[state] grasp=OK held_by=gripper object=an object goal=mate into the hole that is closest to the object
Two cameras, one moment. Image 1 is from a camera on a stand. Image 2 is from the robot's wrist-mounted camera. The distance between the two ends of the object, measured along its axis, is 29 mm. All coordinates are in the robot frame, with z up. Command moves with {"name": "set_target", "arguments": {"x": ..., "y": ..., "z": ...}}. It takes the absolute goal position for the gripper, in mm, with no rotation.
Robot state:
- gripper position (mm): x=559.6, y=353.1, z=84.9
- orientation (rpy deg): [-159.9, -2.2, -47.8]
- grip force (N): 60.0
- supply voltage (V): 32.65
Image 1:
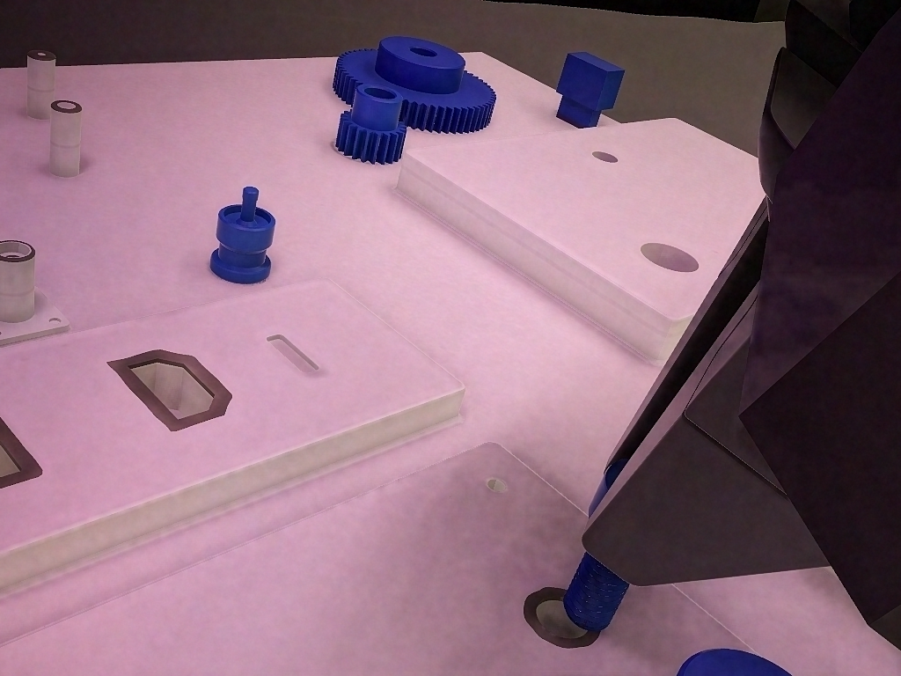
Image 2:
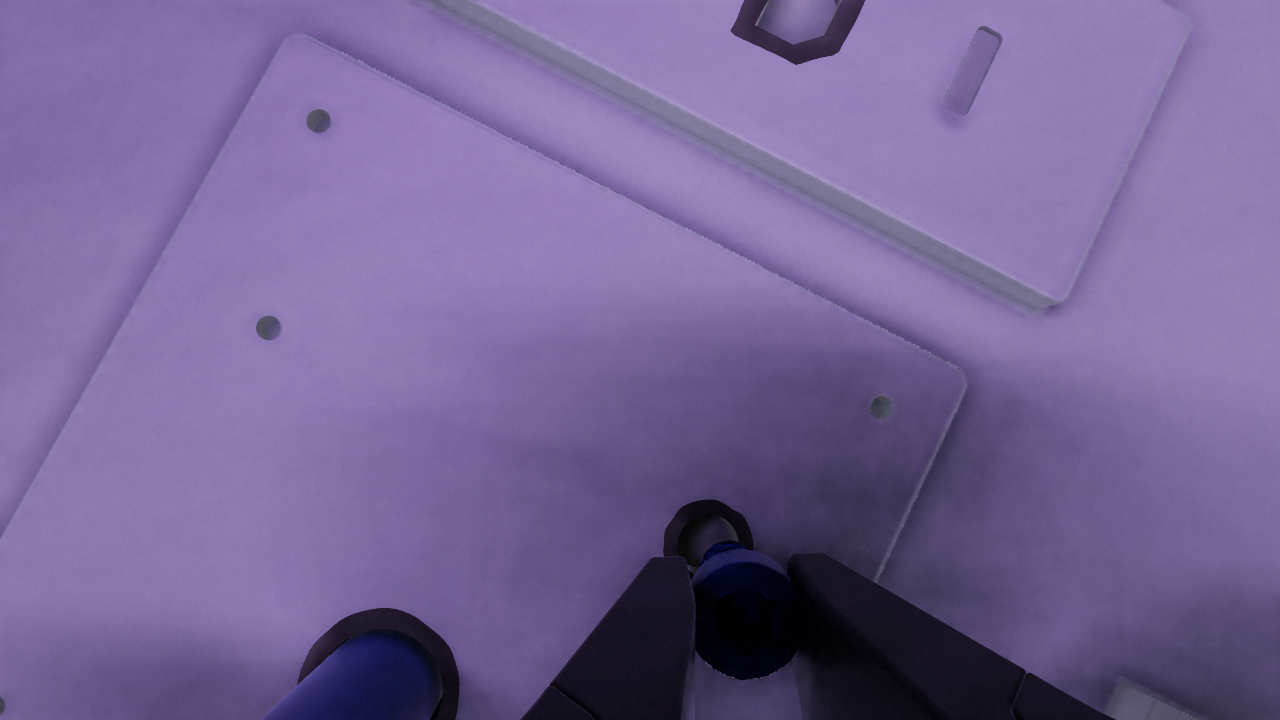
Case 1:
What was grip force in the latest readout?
60.0 N
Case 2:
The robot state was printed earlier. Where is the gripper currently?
x=559.6, y=353.1, z=84.9
